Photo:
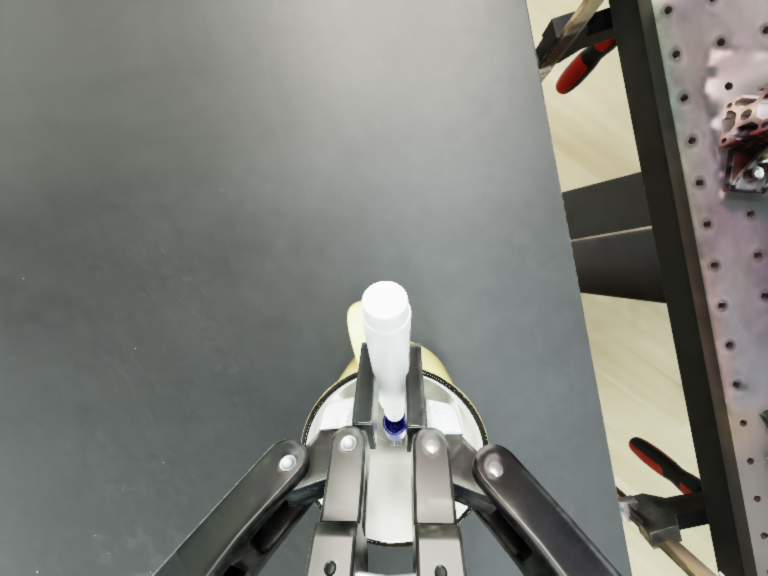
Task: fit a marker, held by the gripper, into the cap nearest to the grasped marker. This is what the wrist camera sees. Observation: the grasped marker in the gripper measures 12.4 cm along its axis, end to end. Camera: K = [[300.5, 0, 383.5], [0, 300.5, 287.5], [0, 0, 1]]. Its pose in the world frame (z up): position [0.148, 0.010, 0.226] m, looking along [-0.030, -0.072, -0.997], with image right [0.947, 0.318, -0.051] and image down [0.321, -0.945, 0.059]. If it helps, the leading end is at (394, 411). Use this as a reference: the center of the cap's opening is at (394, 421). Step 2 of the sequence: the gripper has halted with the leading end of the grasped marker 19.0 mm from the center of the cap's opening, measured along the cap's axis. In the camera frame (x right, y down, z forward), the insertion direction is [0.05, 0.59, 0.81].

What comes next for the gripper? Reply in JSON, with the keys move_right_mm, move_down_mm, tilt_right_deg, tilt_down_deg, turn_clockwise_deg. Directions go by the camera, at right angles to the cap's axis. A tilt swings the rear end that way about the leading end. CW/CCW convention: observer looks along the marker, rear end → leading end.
{"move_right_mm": -0.3, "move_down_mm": 1.9, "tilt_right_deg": 0, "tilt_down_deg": -1, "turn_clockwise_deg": 0}
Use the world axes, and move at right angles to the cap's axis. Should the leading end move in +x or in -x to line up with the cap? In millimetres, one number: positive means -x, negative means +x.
-0.2
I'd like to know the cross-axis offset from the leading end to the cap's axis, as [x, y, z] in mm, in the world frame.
[0.2, -1.5, 1.2]
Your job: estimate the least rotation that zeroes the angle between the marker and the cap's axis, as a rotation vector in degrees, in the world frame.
[-1, 0, 0]
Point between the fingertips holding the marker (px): (391, 356)
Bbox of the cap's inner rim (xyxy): [384, 411, 404, 432]
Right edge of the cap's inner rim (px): (404, 421)
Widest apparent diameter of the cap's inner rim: 22 px
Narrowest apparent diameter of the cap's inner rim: 20 px
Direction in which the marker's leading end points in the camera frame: [0.05, 0.58, 0.81]
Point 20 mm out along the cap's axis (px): (393, 414)
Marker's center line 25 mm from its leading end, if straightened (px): (393, 399)
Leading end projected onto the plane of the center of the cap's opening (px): (395, 418)
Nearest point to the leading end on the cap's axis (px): (393, 414)
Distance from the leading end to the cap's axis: 1.9 mm
